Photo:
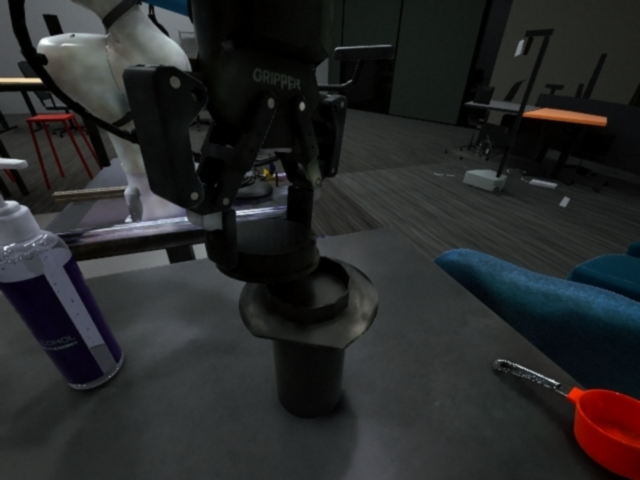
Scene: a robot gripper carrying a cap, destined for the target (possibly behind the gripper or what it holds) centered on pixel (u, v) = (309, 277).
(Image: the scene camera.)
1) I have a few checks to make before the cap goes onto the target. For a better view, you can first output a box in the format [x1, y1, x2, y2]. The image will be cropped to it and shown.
[80, 130, 350, 400]
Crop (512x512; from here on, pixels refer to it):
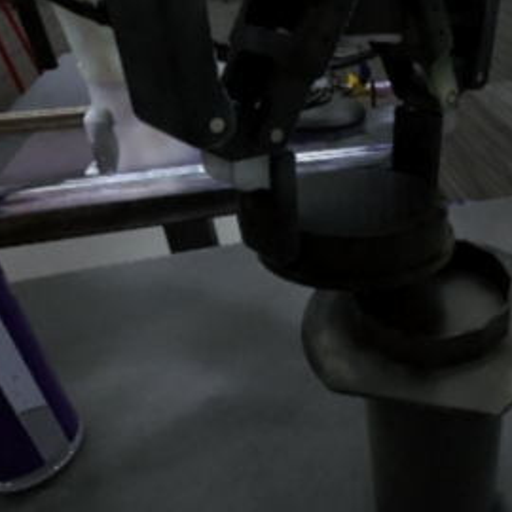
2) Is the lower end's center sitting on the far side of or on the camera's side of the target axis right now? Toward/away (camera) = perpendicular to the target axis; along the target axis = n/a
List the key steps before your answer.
Lower end at (357, 241), target at (434, 280)
Gap along the axis ≈ 13.7 mm
Pushed straight on, it lands at (360, 269)
Its miss has a component of 15.2 px away from the camera
Scale that way ≈ 1.57 px/mm
Offset = 15.2 / 1.57 = 9.7 mm
Final answer: Far side
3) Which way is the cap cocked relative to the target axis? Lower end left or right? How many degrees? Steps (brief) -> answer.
Lower end at (357, 241)
10 mm back along its center line: (357, 217)
If it were straight, that would be at (355, 219)
The difference has a component of 1.9 px right
At about 2.69 px/mm, that's 1.9 / 2.69 = 0.7 mm
Its back end leans asin(0.7 / 10) = 4° that way, so its lower end points left
Final answer: 4 degrees left
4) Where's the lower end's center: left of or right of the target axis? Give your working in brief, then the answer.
Lower end at (357, 241), target at (434, 280)
Gap along the axis ≈ 13.7 mm
Pushed straight on, it lands at (360, 269)
Its miss has a component of 73.4 px left
Scale that way ≈ 2.56 px/mm
Offset = 73.4 / 2.56 = 28.7 mm
Final answer: Left
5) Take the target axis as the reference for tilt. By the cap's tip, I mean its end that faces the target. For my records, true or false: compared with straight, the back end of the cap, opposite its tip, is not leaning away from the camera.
False
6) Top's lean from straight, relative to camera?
7° away from the camera.
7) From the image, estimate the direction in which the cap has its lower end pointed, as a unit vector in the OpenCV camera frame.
[-0.07, 0.92, 0.39]
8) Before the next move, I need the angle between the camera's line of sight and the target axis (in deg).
51
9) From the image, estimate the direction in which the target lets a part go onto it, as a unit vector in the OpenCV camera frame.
[-0.02, 0.86, 0.52]
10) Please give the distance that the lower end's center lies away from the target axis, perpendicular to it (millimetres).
30.3
